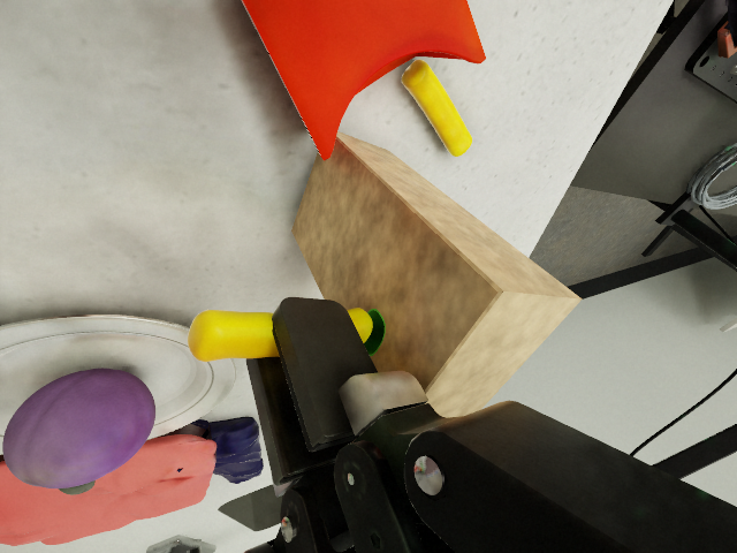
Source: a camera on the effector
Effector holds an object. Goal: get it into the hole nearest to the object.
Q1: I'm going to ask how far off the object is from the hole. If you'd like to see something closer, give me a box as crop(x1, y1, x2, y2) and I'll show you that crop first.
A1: crop(200, 170, 460, 430)
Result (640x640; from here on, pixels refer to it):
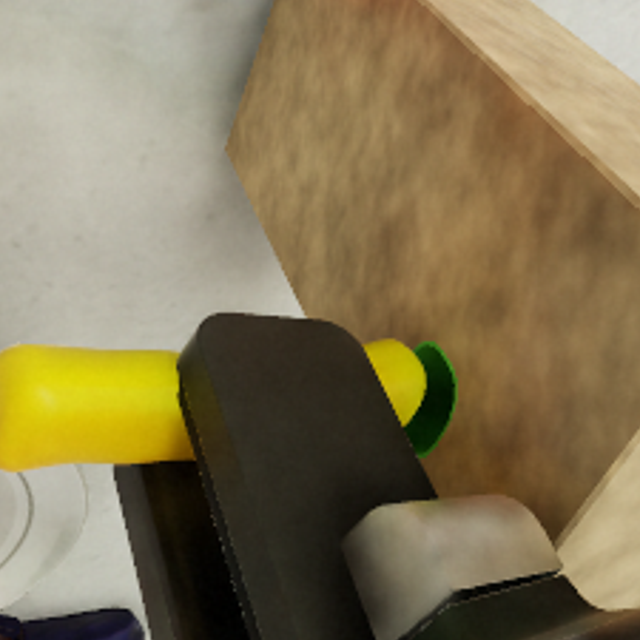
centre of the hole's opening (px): [422, 400]
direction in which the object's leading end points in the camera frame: [0.70, 0.07, 0.71]
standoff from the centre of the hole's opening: 1 mm
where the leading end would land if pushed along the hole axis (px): [407, 387]
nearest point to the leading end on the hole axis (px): [416, 400]
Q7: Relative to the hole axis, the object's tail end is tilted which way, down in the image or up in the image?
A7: down
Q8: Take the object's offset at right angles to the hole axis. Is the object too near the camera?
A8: No
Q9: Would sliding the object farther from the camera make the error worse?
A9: Yes
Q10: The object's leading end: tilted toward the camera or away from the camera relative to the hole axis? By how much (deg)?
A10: 11° away
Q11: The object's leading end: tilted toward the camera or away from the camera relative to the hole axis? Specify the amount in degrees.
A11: 11° away
